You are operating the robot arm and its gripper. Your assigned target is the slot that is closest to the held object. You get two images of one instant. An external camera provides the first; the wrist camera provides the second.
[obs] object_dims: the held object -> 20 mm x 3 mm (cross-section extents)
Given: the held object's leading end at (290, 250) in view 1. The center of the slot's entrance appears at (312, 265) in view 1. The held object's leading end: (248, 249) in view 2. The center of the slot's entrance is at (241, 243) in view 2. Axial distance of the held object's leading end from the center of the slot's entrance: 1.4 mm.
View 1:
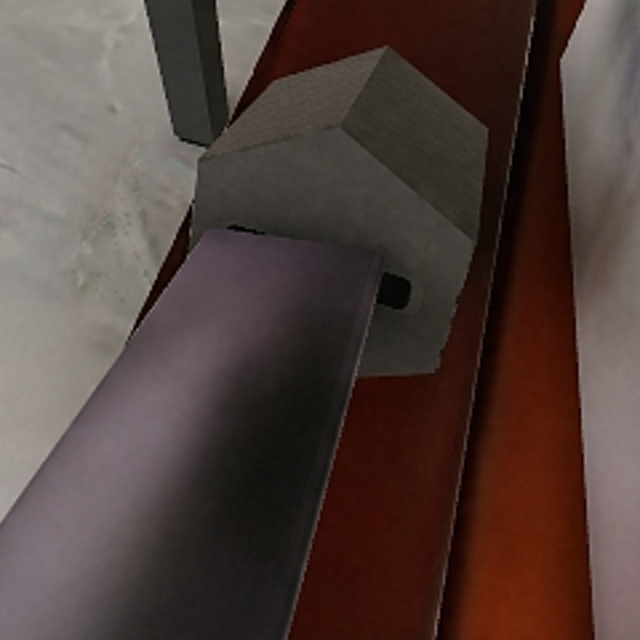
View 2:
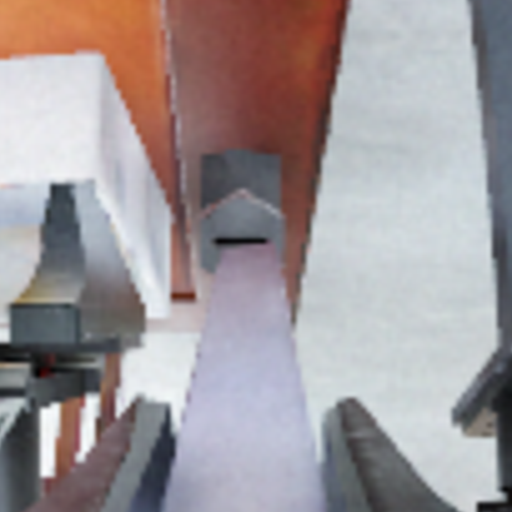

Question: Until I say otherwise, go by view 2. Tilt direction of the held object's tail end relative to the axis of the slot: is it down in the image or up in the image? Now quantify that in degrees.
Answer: up, 1.1°
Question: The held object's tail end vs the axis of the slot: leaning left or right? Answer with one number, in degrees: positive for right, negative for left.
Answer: -1.2
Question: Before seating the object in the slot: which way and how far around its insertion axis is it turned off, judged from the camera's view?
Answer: counterclockwise 10.6°
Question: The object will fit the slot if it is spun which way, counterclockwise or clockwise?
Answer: clockwise
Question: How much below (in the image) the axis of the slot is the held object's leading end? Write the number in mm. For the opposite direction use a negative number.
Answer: 2
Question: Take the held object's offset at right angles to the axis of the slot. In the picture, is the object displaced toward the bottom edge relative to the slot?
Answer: Yes
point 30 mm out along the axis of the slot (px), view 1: (215, 472)
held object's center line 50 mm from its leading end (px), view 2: (248, 266)
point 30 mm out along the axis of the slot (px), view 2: (242, 254)
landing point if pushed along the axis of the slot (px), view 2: (248, 249)
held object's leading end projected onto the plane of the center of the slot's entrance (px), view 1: (293, 243)
